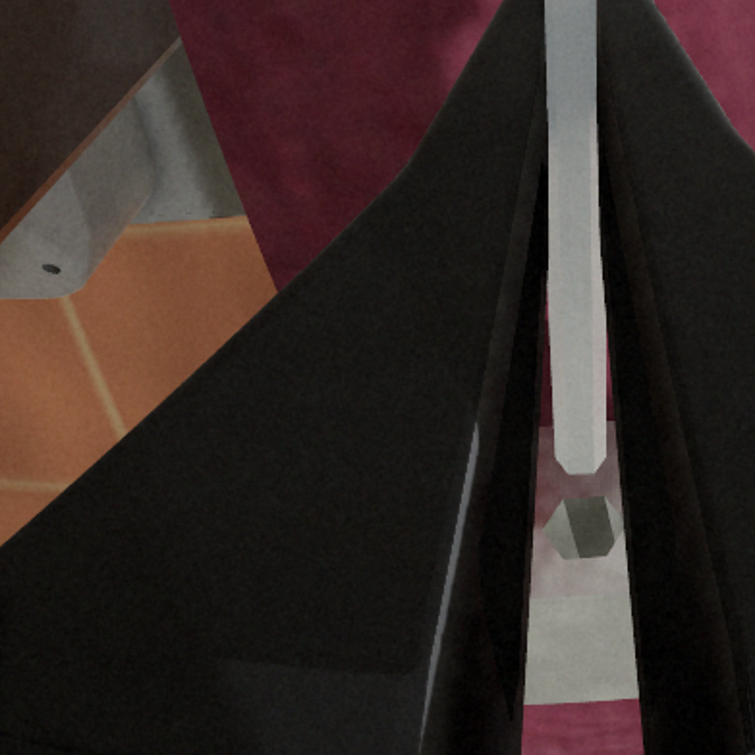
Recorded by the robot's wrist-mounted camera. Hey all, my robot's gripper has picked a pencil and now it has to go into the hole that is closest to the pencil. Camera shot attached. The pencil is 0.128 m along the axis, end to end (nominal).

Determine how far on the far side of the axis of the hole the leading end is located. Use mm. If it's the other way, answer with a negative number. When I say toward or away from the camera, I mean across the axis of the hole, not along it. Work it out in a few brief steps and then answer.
Leading end at [580, 457], hole at [584, 527]
Gap along the axis ≈ 6.4 mm
Pushed straight in, it lands at [587, 484]
Its miss has a component of 41.6 px further from the camera
Scale that way ≈ 6.25 px/mm
Offset = 41.6 / 6.25 = 6.7 mm
=> 6.7

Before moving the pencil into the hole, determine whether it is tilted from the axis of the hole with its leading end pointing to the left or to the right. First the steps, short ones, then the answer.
Leading end at [580, 457]
50 mm back along its center line: [573, 162]
If it were straight, that would be at [515, 170]
The difference has a component of 59.1 px to the right
At about 10.2 px/mm, that's 59.1 / 10.2 = 5.8 mm
Its back end leans asin(5.8 / 50) = 7° that way, so its leading end points to the left
=> Left

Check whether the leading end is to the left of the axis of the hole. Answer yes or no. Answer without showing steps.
No
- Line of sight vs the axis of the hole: 33°
